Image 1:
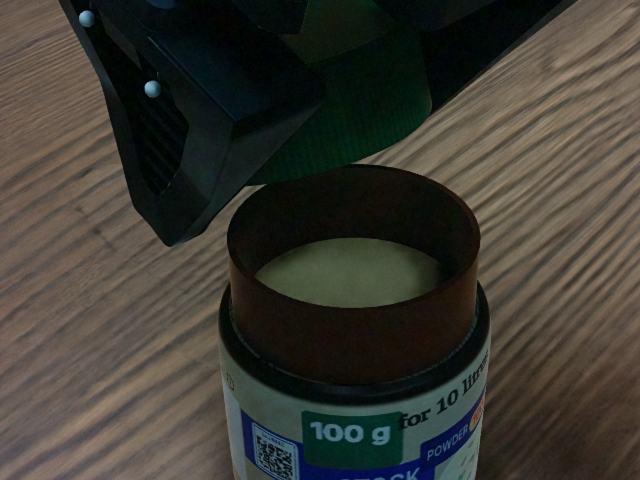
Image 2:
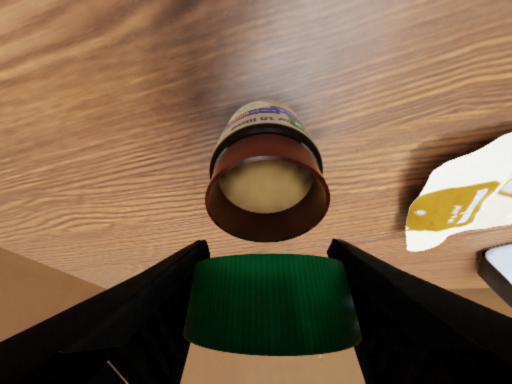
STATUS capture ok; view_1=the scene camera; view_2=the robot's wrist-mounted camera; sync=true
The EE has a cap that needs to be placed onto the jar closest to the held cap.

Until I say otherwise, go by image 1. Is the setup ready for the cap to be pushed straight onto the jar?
Not yet. Tilt the cap's back end 10.0° right and 11.8° towards the camera, pivoting on its leading end. Move the cap 14.3 mm right and 17.2 mm towards the camera. Then guide it straight on.
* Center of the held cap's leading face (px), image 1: [289, 128]
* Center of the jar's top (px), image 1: [353, 231]
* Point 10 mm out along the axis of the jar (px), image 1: [353, 196]
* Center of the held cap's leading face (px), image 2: [267, 267]
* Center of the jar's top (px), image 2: [266, 210]
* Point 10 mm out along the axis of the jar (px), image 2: [267, 227]
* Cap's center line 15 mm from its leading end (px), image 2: [268, 305]
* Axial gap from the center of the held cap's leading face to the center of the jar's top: 18.1 mm
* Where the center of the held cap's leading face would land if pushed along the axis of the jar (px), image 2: [266, 236]
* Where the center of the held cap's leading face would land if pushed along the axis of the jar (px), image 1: [292, 192]
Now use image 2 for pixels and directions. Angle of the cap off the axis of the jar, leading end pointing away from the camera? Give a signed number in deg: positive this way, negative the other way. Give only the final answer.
-15.4
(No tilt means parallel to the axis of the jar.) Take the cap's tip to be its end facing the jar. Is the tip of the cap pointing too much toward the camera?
Yes
